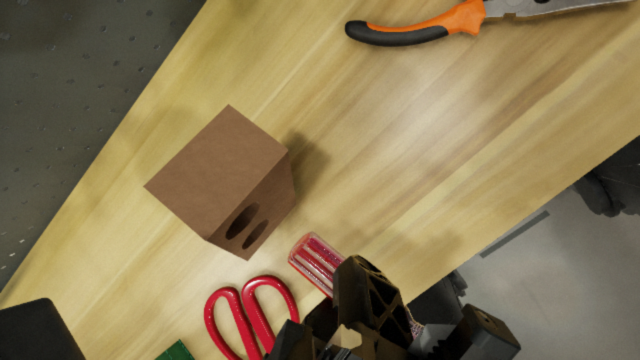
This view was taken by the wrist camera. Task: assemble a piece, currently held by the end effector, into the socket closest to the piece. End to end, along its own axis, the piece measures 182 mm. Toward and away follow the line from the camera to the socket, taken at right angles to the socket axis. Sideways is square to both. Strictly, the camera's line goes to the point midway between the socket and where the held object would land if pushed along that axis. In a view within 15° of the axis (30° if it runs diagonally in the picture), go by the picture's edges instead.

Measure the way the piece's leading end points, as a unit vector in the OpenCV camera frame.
[-0.77, -0.56, 0.30]
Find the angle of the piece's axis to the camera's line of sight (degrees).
76.4
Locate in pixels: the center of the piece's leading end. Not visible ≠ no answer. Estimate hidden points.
[298, 244]
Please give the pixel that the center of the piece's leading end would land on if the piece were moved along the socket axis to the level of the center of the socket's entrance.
[254, 208]
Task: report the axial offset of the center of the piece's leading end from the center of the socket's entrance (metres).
0.0323
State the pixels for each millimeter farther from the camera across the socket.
0.5
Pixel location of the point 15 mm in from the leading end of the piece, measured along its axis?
[319, 262]
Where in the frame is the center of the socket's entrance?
[243, 220]
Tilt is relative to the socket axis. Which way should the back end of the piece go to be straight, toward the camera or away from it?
Away from the camera, by 7.2°.
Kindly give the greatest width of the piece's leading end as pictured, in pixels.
39
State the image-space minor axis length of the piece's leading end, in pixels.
9
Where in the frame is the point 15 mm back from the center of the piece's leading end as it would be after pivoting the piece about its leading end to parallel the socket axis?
[320, 262]
